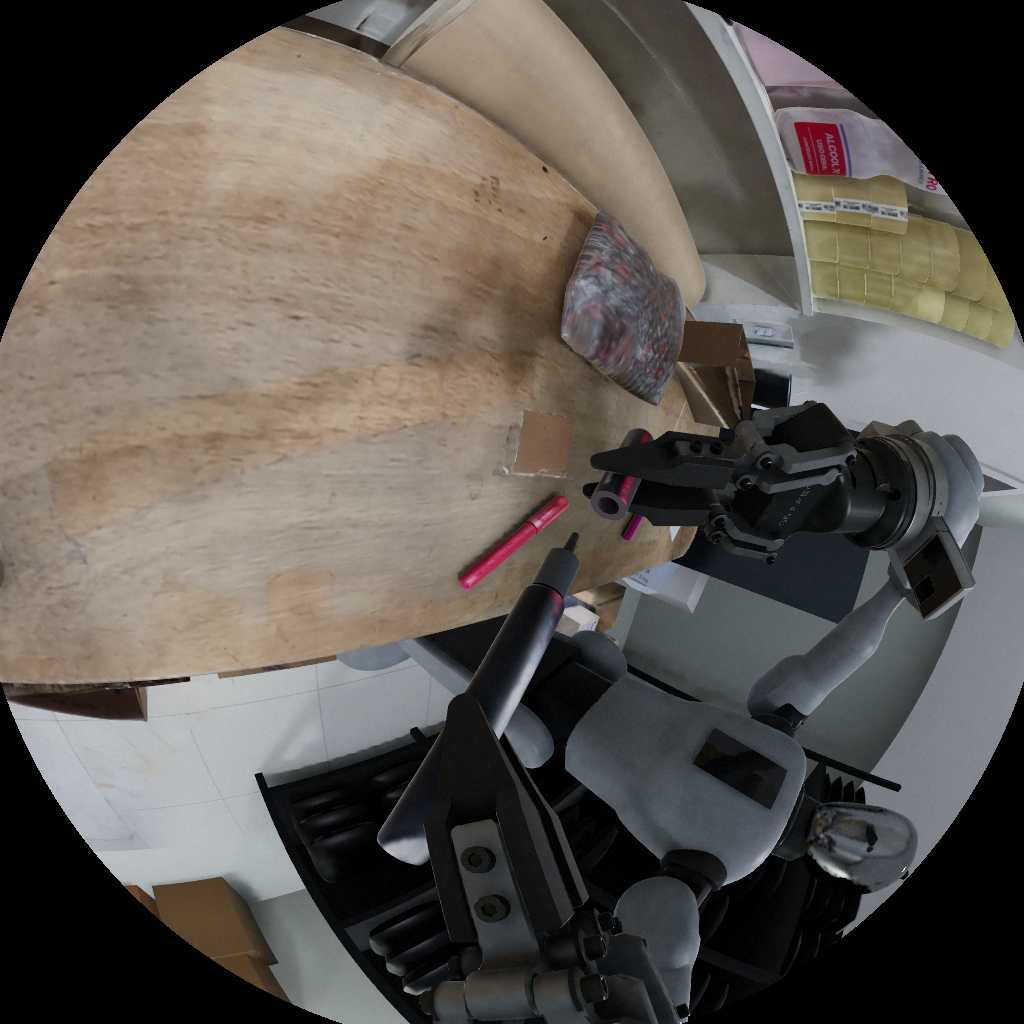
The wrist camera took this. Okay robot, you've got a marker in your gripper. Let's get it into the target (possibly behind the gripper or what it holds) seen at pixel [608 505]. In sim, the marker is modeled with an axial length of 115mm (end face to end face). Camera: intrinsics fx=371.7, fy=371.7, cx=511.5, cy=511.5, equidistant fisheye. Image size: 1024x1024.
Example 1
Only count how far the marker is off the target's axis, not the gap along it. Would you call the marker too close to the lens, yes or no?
Yes

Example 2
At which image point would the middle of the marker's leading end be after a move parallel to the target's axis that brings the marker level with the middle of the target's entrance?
[596, 497]

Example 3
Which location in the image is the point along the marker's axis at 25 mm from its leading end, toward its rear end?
[549, 588]

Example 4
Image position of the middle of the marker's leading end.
[575, 534]

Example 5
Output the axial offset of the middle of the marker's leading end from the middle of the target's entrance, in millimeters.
21

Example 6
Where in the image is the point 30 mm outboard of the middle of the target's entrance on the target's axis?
[577, 563]

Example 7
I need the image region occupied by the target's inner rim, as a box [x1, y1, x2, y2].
[597, 496, 618, 514]

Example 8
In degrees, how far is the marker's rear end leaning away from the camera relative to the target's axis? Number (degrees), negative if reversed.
-4

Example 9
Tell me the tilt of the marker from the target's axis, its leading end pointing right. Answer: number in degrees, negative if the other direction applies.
-3

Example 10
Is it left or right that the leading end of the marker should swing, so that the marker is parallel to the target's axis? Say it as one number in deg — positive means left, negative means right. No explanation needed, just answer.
-3

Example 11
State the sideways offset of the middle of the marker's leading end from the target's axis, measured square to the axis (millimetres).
6
